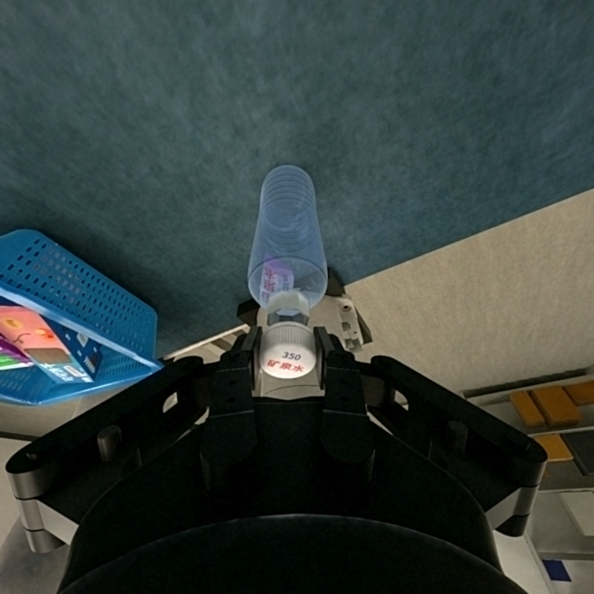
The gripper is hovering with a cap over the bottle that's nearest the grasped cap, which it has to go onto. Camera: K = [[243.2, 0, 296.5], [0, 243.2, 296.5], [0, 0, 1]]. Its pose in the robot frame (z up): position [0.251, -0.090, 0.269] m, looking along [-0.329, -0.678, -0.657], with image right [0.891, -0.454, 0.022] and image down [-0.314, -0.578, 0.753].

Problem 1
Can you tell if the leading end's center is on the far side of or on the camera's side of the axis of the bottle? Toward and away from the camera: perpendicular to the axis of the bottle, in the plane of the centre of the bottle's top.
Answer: far side
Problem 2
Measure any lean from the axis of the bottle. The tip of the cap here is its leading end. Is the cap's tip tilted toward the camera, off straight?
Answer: No.
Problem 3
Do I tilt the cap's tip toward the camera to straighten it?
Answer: Yes.
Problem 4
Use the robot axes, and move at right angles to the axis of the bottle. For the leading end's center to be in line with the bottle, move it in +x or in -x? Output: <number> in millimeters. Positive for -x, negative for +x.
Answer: -3.1
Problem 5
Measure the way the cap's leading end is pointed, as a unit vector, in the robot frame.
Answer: [-0.09, -0.16, -0.98]
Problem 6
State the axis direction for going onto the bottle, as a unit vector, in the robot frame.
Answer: [0.00, 0.00, -1.00]
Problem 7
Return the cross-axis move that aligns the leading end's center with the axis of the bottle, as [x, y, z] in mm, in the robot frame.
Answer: [3.1, 5.8, 0.0]
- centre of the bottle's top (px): (287, 320)
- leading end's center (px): (287, 340)
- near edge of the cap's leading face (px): (287, 321)
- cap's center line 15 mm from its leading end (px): (287, 360)
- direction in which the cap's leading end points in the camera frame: [-0.03, -0.62, 0.78]
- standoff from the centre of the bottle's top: 10.0 mm
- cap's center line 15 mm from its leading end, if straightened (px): (287, 362)
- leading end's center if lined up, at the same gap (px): (287, 334)
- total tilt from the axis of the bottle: 10°
